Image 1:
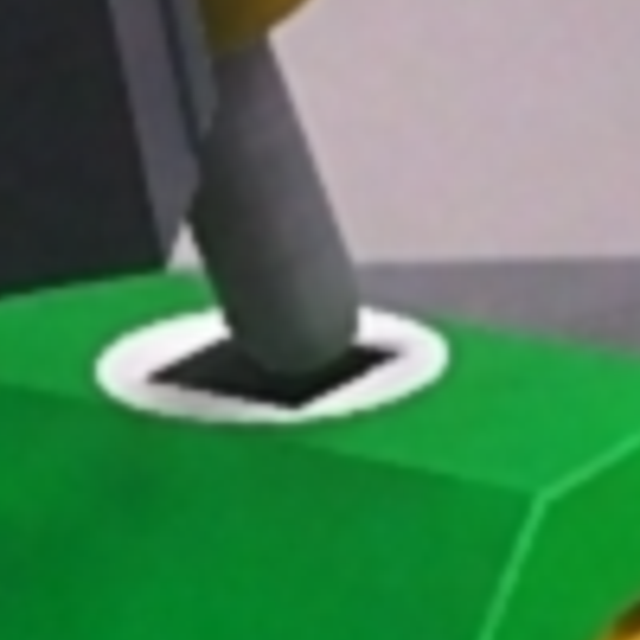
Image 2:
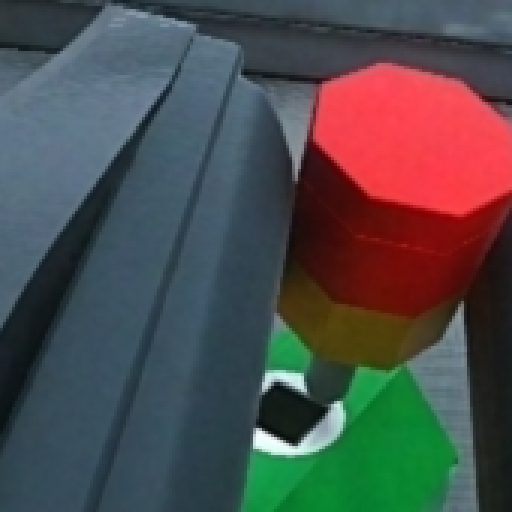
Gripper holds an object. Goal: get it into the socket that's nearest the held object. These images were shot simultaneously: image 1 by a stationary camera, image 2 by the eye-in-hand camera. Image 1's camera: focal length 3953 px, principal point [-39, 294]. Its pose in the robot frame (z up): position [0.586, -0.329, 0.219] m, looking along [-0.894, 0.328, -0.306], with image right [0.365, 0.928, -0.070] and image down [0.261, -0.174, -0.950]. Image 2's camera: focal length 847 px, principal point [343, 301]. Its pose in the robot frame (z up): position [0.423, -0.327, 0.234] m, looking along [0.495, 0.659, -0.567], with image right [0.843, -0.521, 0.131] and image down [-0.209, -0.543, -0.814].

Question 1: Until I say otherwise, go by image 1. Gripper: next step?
Swing the object's upper end 17 degrees right and 3 degrees to the far side, pivoting on its lower end. Shift the object 1.5 mm left and 4.1 mm to the far side. Then push it straight in.
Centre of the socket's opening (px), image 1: [271, 361]
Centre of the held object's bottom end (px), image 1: [312, 355]
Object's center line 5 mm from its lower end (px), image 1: [265, 231]
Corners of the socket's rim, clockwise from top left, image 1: [144, 373], [252, 322], [398, 350], [292, 403]
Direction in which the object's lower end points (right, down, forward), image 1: [0.36, 0.88, 0.32]
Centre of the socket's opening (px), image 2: [285, 411]
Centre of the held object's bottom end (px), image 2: [323, 391]
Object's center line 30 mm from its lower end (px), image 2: [395, 198]
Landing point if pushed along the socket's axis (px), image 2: [321, 402]
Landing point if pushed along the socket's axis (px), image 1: [314, 396]

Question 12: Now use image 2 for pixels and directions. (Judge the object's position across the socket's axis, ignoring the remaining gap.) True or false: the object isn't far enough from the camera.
False
